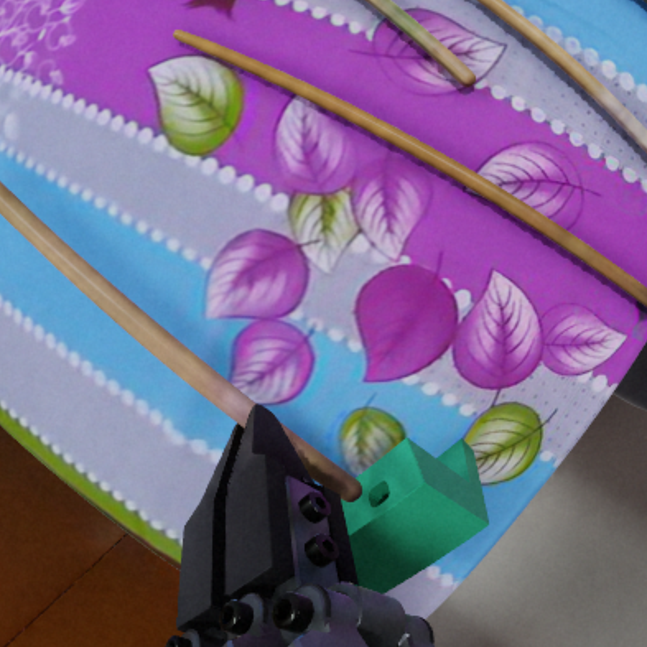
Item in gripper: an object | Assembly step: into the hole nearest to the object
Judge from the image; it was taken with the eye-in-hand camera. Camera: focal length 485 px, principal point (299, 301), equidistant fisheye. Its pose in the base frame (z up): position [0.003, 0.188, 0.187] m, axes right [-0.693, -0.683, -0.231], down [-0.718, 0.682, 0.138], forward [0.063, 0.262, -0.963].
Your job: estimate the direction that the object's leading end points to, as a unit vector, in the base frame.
[-0.98, -0.04, -0.21]

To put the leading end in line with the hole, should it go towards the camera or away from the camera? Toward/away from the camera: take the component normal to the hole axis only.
Towards

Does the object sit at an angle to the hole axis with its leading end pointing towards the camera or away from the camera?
Towards

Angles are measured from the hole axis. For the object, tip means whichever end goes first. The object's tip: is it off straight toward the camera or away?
Toward, by 11°.

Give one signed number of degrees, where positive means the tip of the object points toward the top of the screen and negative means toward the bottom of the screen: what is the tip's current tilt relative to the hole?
-4

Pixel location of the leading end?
(358, 495)

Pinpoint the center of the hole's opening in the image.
(378, 494)

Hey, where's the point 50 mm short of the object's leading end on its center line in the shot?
(219, 390)

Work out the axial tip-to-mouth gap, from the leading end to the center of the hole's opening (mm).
4.5 mm

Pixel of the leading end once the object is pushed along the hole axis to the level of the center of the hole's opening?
(368, 501)

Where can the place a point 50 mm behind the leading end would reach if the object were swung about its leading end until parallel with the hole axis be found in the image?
(218, 407)
